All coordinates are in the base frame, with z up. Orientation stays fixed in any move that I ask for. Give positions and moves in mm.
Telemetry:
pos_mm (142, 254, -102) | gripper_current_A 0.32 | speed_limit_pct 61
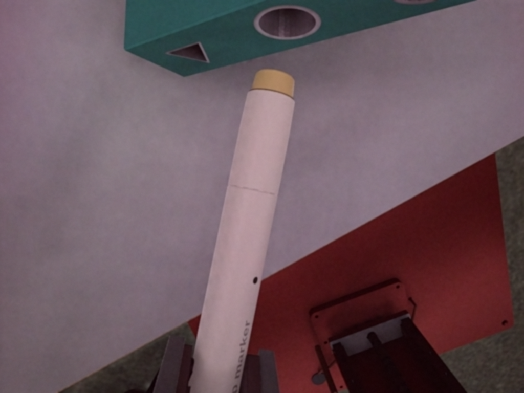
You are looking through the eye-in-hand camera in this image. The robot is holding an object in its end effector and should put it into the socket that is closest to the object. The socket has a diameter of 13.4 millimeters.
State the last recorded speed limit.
61%
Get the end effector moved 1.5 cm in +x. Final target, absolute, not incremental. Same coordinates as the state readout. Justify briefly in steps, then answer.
Now at (142, 254, -102)
Move by (15, 0, 0)
x: 142 + 15 = 157
y: 254 + 0 = 254
z: -102 + 0 = -102
Answer: (157, 254, -102)
